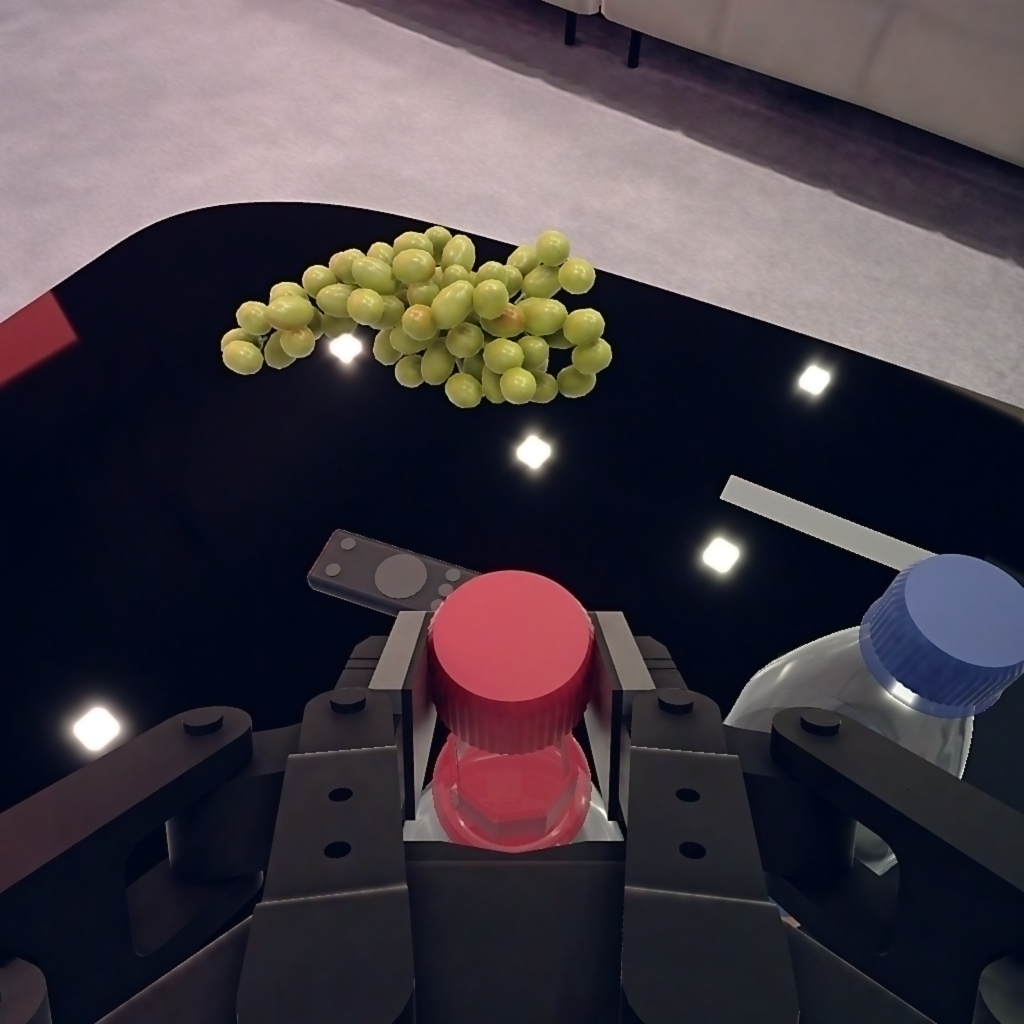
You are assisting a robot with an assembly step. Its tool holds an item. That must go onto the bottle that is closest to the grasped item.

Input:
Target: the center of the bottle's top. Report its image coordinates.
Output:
(512, 755)

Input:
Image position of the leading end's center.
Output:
(510, 679)

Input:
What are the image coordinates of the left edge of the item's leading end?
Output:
(430, 678)

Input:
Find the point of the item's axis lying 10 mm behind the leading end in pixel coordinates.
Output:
(511, 650)

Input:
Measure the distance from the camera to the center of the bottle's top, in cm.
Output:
15.5 cm

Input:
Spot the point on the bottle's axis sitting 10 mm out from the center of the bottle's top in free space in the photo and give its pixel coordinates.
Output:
(512, 734)

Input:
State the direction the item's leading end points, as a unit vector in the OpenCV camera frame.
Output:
[0.00, 0.67, 0.74]

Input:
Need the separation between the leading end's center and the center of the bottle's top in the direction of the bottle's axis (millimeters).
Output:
5.4

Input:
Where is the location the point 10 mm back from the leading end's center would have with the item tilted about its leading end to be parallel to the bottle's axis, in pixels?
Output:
(511, 655)

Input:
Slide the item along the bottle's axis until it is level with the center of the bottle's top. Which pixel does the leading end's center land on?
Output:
(510, 691)

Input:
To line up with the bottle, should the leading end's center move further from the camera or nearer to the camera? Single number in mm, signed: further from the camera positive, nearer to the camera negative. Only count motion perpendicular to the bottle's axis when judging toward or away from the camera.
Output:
-12.5

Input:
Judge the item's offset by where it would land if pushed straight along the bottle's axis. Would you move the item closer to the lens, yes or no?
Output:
Yes

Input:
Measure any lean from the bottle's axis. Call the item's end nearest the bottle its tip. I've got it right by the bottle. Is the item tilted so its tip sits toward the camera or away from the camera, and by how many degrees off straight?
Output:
Tip toward the camera, 5.9°

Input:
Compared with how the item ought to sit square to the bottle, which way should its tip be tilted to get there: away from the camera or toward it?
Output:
Away from the camera

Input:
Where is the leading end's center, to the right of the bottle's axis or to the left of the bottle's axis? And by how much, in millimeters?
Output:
0.3 mm left
